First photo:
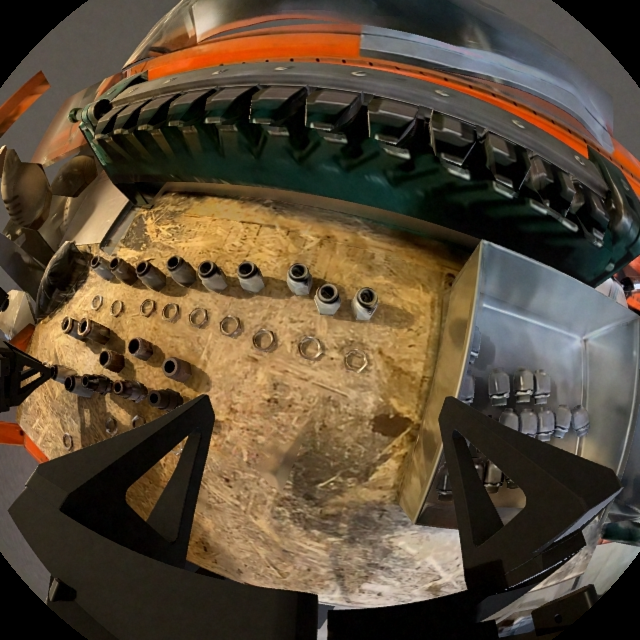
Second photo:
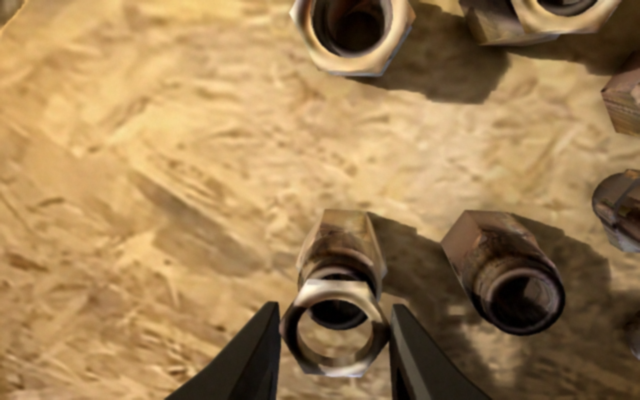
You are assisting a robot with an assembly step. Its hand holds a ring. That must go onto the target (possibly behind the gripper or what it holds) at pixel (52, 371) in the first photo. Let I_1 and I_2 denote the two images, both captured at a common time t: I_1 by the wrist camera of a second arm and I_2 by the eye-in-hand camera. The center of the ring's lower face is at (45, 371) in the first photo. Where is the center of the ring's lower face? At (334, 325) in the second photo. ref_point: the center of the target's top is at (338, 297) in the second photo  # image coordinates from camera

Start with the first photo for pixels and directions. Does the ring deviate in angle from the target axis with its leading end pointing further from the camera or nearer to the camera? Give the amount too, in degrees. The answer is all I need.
further, 2°
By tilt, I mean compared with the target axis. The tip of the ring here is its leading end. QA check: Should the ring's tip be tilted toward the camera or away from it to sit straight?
The tip should be tilted 2° toward the camera.
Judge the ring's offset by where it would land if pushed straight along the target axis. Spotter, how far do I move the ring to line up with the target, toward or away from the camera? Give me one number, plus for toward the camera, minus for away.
+0.8 mm
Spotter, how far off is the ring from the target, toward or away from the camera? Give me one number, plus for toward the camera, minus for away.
-0.8 mm
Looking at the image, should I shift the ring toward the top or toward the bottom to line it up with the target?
Shift it toward the top of the image.
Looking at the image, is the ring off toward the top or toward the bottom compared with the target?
It's off toward the bottom of the image.
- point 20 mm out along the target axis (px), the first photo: (42, 368)
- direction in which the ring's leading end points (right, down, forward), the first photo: [-0.01, 0.33, 0.95]
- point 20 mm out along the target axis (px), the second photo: (334, 337)
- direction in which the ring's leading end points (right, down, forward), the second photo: [0.05, -0.26, 0.97]
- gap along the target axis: 11.6 mm
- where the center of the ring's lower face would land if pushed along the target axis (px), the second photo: (337, 303)
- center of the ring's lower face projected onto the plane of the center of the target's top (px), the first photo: (51, 372)
